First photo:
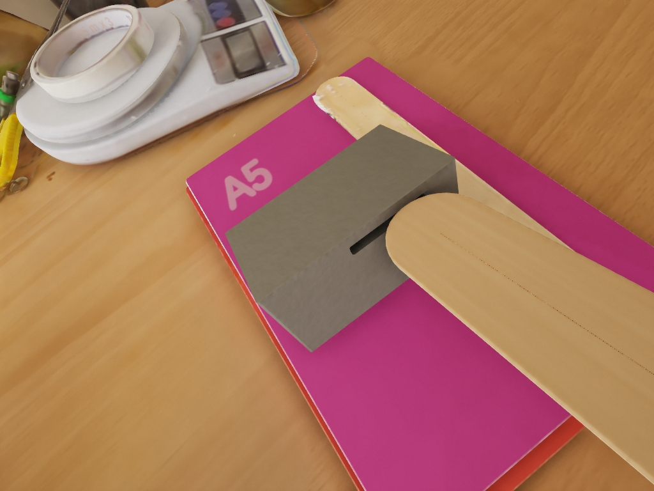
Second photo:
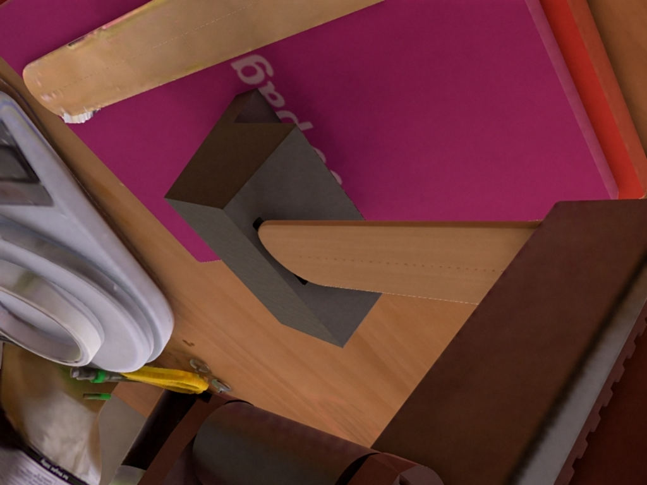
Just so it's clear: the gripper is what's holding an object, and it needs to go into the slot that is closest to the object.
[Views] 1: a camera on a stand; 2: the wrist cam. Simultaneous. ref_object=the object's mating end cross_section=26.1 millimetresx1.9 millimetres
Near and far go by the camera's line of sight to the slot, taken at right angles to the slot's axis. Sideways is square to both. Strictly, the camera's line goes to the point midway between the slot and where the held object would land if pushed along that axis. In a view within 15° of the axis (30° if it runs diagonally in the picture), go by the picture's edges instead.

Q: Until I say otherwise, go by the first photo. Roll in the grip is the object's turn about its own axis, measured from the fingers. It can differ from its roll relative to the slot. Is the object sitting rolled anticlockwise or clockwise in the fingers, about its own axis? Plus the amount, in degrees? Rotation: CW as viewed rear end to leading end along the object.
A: Anticlockwise, 6°

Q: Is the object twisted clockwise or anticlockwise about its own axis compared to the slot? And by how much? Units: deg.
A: 0°

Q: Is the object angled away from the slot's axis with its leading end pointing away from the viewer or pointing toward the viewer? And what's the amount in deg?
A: Toward, 6°
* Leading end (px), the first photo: (402, 209)
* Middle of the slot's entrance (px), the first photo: (390, 222)
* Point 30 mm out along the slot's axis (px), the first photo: (477, 291)
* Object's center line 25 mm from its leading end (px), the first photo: (482, 263)
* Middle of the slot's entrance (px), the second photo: (282, 252)
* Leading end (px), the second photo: (271, 251)
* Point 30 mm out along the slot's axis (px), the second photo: (348, 269)
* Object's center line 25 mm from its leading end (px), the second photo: (326, 256)
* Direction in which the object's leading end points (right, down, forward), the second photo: [-0.63, -0.03, 0.77]
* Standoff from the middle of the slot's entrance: 1.3 mm
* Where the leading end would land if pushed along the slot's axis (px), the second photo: (269, 251)
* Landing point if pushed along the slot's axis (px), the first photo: (399, 207)
